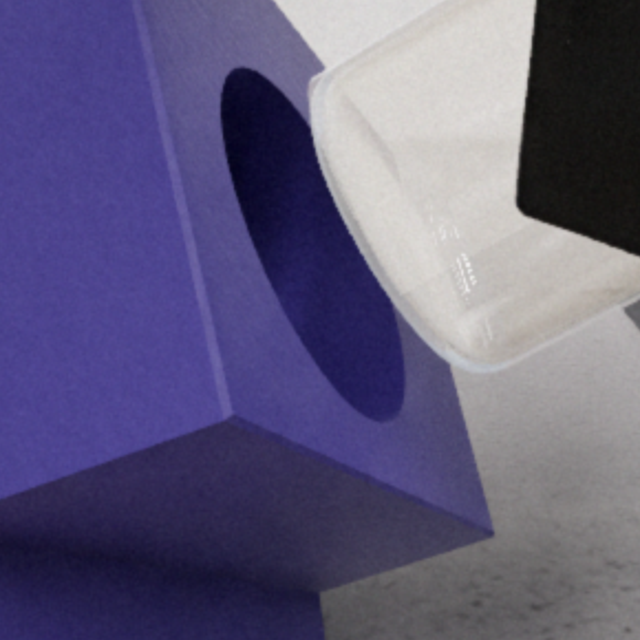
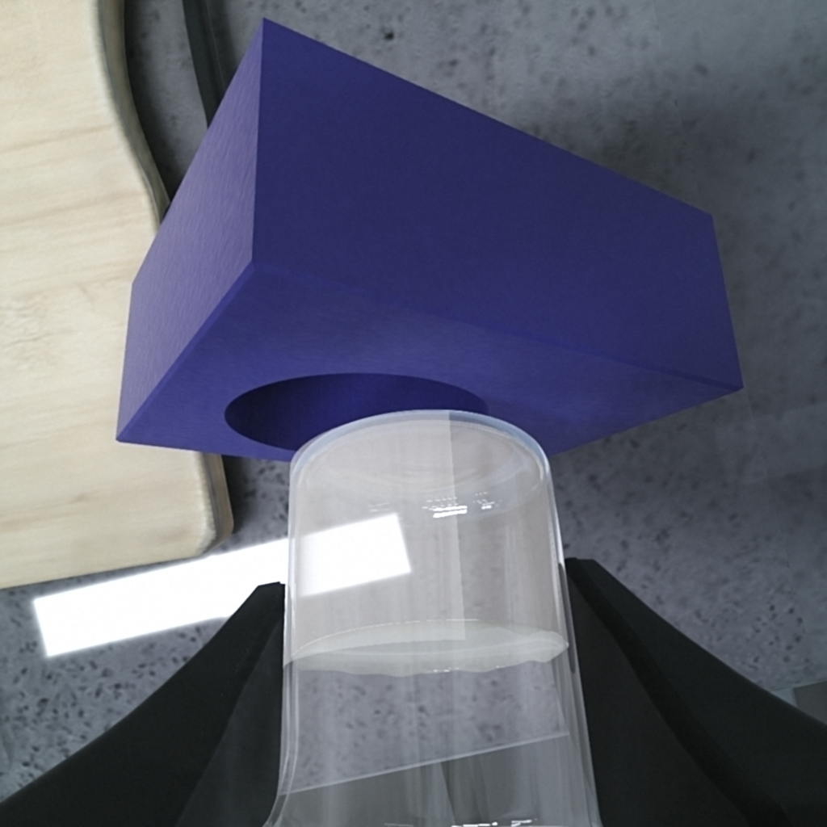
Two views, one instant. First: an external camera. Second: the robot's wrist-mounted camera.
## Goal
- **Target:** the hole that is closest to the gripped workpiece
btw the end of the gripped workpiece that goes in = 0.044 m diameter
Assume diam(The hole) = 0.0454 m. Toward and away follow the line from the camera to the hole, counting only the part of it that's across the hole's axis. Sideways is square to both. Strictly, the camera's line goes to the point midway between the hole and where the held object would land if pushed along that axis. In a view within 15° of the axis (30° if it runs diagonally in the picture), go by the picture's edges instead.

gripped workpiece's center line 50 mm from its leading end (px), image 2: (436, 777)
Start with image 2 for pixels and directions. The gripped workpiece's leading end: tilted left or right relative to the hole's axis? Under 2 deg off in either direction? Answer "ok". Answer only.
ok
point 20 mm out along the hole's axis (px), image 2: (359, 536)
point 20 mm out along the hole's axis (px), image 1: (471, 198)
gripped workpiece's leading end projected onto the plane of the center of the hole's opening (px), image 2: (418, 423)
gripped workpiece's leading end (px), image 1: (391, 243)
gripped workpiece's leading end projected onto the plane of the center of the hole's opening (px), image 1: (352, 257)
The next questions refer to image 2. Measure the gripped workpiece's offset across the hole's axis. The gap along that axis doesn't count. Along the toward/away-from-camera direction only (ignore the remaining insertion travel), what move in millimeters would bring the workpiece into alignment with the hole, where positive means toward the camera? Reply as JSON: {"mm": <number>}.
{"mm": 1.8}
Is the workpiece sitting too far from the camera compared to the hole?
Yes
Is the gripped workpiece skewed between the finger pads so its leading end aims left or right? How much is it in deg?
left, 0.2 deg
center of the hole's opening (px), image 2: (359, 421)
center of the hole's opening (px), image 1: (325, 252)
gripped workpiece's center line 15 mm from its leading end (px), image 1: (487, 190)
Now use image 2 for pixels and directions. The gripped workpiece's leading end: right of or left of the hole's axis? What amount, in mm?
right, 10.4 mm
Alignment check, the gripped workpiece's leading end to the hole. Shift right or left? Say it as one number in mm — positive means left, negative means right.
10.4
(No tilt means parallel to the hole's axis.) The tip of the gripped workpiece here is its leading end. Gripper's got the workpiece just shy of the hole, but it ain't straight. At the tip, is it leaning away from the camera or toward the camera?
Away
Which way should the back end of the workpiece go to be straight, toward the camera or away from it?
Away from the camera, by 8.3°.
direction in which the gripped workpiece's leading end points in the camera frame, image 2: [-0.04, -0.89, 0.45]
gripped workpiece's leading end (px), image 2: (419, 455)
